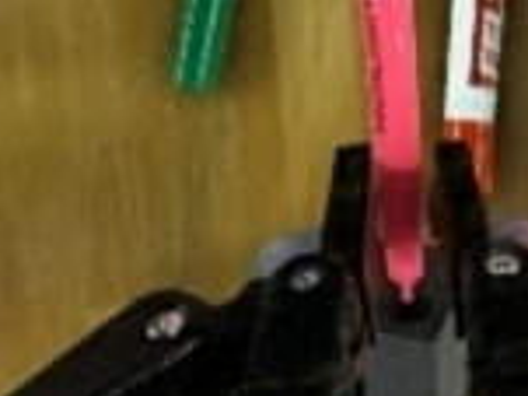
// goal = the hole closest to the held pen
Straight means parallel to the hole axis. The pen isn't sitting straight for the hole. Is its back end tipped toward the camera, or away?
Toward
